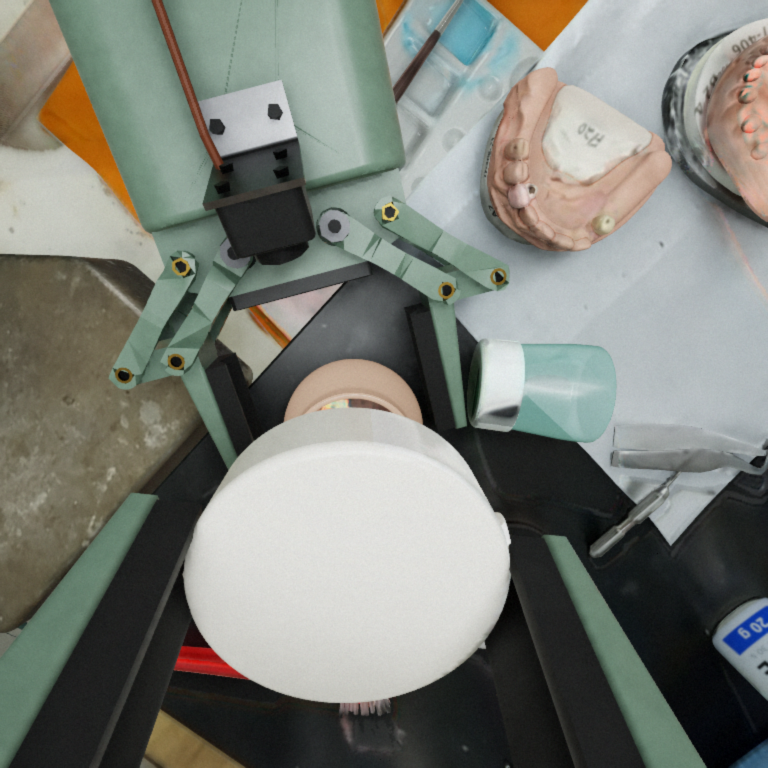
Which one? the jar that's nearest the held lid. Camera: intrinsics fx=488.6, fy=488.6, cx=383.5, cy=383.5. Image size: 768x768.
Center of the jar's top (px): [353, 455]
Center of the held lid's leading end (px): [351, 528]
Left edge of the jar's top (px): [287, 455]
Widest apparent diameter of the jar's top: 130 px
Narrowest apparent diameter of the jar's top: 121 px
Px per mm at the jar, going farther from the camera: 2.5
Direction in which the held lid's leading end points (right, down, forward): [-0.05, -0.36, 0.93]
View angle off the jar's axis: 20°
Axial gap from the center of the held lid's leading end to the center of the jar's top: 83.2 mm
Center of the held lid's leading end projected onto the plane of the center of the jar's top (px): [353, 420]
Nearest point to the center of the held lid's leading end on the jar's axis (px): [352, 588]

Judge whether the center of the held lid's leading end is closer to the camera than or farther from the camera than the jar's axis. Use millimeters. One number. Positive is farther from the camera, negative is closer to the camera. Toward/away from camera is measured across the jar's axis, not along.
-13.9

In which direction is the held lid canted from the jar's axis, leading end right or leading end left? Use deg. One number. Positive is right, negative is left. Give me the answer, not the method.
0

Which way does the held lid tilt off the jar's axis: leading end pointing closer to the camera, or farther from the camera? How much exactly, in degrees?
9° closer

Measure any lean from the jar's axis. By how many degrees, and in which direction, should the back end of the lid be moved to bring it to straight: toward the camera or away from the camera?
9°, toward the camera
